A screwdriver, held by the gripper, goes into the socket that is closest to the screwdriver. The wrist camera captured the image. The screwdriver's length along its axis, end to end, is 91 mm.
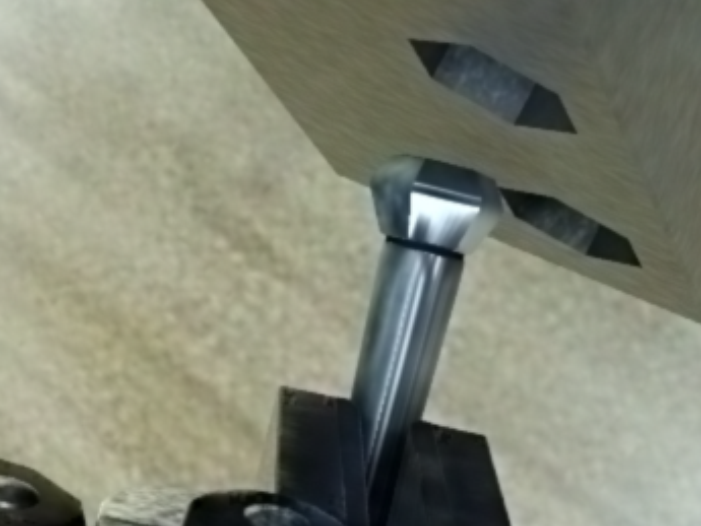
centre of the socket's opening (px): (492,86)
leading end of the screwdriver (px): (444,163)
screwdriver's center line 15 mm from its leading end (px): (405,328)
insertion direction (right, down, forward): [0.46, -0.85, 0.25]
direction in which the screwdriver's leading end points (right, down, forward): [0.23, -0.97, 0.08]
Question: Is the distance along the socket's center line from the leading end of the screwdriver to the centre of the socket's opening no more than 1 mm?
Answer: no
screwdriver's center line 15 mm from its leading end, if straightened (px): (367,311)
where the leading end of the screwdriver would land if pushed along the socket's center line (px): (479,97)
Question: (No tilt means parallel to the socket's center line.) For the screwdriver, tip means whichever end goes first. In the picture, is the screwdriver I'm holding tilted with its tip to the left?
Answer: Yes
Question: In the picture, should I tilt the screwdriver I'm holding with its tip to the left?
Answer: No
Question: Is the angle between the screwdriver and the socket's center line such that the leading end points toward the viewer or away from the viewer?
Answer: toward
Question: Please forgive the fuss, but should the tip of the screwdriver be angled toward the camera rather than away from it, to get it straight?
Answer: No
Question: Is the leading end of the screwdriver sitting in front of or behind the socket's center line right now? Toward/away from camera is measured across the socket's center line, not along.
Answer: behind
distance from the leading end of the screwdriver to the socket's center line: 5 mm
